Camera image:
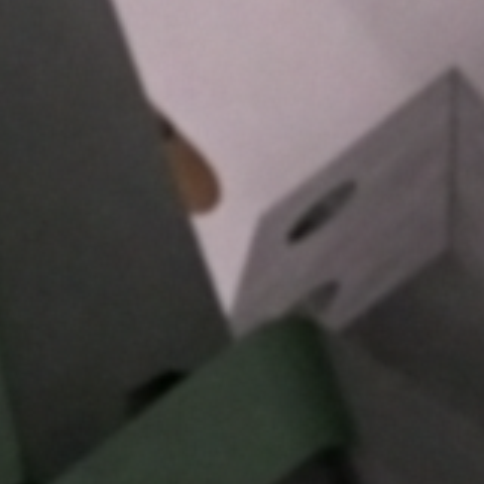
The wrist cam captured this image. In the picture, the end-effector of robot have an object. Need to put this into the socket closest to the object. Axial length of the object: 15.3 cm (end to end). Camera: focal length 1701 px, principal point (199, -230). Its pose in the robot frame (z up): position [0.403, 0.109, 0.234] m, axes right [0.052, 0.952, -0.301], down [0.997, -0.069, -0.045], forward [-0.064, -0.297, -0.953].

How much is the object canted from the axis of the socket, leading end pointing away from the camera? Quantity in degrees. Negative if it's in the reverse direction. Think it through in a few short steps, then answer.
If it were straight, the object would be seen about 78° from end-on
It's seen about 64° from end-on
Its tail end leans 78 - 64 = 14° closer to the camera, so its leading end points farther from the camera
=> 14
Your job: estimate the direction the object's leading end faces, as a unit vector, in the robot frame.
[0.71, 0.51, -0.48]
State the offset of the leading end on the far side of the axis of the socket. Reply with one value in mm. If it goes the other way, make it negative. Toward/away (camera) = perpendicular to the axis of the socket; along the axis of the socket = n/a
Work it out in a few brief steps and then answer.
Leading end at (213, 210), socket at (299, 318)
Gap along the axis ≈ 12.2 mm
Pushed straight in, it lands at (303, 313)
Its miss has a component of 0.7 px farther from the camera
Scale that way ≈ 3.19 px/mm
Offset = 0.7 / 3.19 = 0.2 mm
=> 0.2
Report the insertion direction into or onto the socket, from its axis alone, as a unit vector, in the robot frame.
[0.79, 0.57, -0.24]
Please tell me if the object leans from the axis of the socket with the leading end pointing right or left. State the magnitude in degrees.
5° right
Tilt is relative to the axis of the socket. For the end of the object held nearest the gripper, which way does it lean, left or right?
left
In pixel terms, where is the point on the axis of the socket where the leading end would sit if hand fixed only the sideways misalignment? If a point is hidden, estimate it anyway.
(209, 215)
